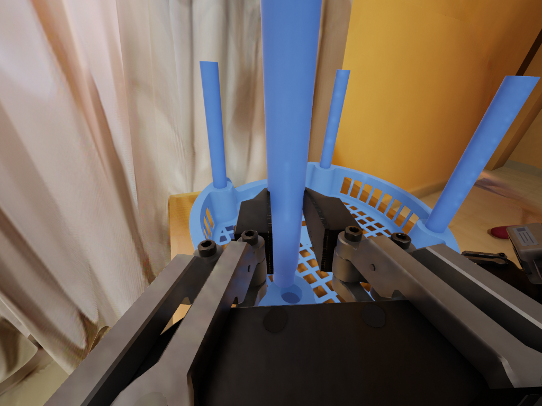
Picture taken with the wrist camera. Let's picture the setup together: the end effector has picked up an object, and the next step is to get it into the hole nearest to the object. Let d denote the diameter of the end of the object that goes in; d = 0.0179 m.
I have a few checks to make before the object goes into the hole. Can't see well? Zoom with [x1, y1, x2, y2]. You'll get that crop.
[220, 200, 360, 340]
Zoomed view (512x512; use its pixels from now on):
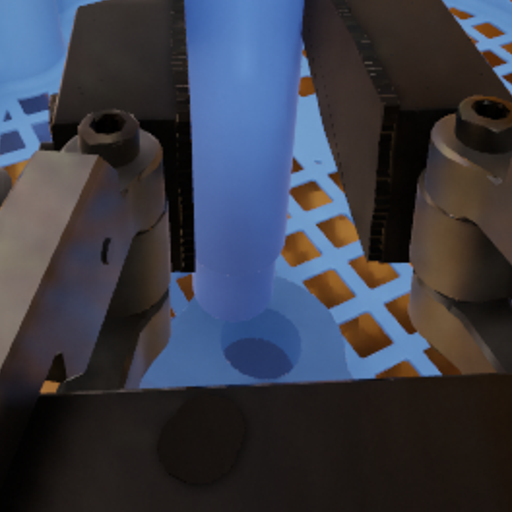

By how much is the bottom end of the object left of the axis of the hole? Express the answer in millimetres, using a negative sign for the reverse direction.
+7.8

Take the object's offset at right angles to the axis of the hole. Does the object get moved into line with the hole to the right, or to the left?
right

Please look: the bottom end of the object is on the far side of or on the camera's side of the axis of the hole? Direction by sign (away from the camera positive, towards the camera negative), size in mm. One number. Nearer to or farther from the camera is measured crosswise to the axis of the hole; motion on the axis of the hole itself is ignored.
+1.8

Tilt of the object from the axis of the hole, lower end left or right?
Right

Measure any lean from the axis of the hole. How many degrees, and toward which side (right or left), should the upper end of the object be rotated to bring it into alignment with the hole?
3° to the right

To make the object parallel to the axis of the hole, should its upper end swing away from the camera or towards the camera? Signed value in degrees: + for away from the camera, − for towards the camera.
+6

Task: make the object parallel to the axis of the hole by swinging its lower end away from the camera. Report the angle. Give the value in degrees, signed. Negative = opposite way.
-6

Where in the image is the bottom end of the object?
(233, 287)

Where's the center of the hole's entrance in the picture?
(260, 341)

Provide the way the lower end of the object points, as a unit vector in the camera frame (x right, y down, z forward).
[0.02, 0.79, 0.61]

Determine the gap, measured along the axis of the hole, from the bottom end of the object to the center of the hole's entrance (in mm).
14.7 mm

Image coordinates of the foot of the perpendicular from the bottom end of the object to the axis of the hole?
(267, 300)

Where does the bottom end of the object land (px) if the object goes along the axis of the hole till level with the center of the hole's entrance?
(228, 328)
